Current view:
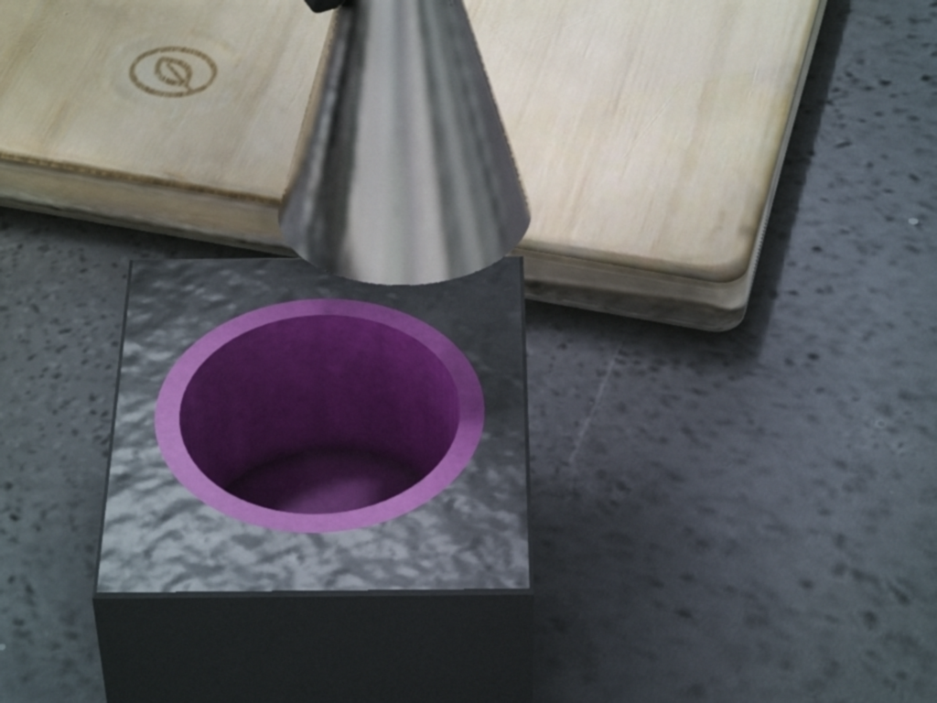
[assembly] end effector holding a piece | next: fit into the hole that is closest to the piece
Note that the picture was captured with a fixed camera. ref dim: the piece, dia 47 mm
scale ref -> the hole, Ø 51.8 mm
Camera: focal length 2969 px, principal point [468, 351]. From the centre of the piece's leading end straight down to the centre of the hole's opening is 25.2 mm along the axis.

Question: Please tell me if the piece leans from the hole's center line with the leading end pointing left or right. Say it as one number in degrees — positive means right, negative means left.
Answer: 0

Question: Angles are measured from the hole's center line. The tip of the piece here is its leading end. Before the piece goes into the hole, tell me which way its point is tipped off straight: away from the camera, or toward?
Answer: Toward

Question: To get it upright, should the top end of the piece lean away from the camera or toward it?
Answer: toward

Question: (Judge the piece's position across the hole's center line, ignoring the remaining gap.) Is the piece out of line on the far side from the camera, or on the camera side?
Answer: On the far side from the camera, 25.7 mm.

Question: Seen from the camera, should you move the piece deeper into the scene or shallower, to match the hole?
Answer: Shallower

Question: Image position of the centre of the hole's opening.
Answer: [319, 411]

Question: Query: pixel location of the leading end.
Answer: [404, 212]

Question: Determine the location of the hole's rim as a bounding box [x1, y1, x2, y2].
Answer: [179, 314, 460, 514]

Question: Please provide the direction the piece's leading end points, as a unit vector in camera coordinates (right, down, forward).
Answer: [0.01, 0.80, 0.60]

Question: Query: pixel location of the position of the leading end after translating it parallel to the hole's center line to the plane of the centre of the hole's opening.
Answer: [407, 311]

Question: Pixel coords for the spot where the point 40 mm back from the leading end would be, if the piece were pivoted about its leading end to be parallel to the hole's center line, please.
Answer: [400, 41]

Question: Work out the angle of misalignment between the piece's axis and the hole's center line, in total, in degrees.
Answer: 7°
